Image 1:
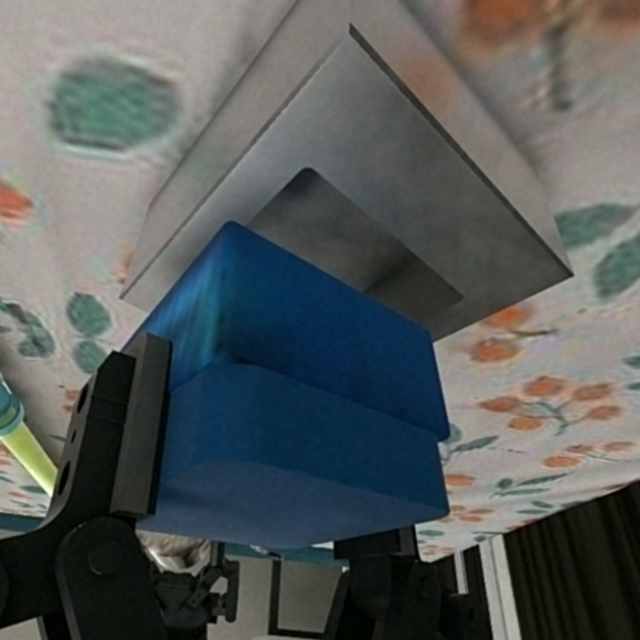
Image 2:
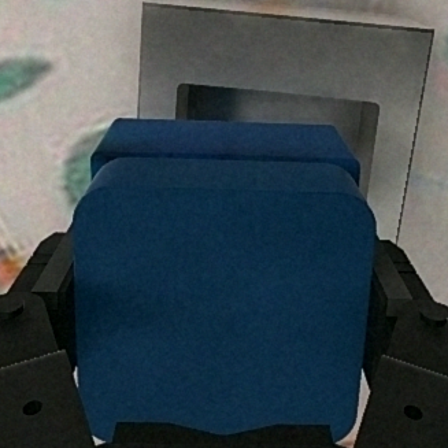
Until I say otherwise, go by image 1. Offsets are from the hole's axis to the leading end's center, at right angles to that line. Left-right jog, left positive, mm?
-12.9 mm
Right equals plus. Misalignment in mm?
-12.9 mm
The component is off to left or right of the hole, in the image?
Left
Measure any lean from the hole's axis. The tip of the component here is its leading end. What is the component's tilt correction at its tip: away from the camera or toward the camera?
The tip needs 2° away from the camera.
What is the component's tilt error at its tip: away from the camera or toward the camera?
The tip is off by 2° toward the camera.
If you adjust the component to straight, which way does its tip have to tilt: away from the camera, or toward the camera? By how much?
Away from the camera, 2 degrees
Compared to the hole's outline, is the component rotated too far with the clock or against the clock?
against
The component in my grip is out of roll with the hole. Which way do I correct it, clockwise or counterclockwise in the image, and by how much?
Clockwise, by 3°.
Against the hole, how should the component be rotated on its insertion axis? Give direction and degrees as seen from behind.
Clockwise 3°
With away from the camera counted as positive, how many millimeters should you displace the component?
5.6 mm
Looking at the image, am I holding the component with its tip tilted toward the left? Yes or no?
Yes
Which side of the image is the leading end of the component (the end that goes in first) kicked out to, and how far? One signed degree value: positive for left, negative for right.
4°
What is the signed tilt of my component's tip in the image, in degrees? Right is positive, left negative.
-4°
